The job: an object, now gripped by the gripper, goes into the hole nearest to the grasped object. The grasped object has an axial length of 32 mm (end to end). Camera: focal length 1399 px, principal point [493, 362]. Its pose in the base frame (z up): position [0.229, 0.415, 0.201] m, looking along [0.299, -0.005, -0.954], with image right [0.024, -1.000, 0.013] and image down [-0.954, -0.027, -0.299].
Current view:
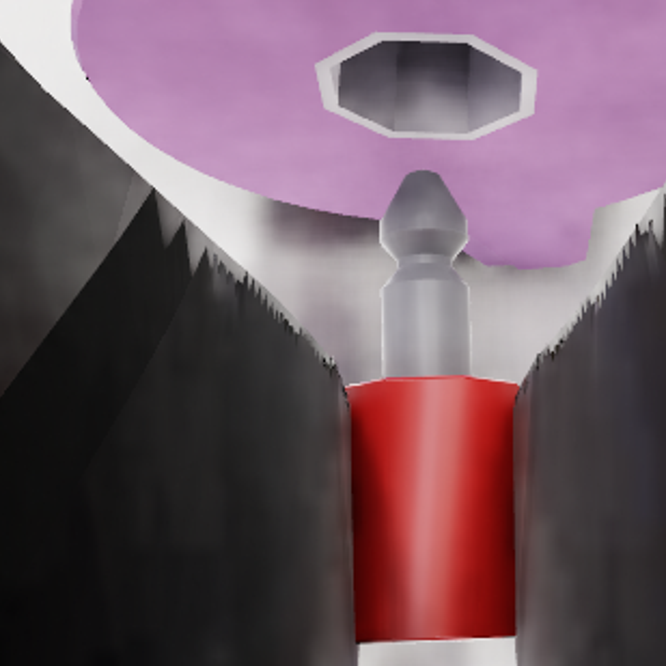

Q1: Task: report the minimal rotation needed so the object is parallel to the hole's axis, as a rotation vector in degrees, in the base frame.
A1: [0, 7, -3]

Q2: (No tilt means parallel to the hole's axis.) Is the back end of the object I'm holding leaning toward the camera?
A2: No.

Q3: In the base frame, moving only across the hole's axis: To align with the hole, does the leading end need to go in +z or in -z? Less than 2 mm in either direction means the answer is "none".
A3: +z

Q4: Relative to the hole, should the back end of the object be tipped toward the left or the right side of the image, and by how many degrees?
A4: Toward the left side, 4 degrees

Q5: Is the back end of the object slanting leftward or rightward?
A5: It slants rightward.

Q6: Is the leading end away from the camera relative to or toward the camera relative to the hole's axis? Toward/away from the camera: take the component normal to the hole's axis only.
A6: away

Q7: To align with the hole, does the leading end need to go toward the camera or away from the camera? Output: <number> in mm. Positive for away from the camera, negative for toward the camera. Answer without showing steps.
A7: -4

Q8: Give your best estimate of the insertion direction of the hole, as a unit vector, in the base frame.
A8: [1.00, 0.00, 0.00]

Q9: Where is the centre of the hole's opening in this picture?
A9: [427, 89]

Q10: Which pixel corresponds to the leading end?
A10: [422, 173]

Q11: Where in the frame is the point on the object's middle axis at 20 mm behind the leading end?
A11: [430, 463]

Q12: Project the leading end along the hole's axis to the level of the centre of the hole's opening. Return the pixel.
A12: [424, 116]

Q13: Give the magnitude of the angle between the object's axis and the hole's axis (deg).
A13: 8°
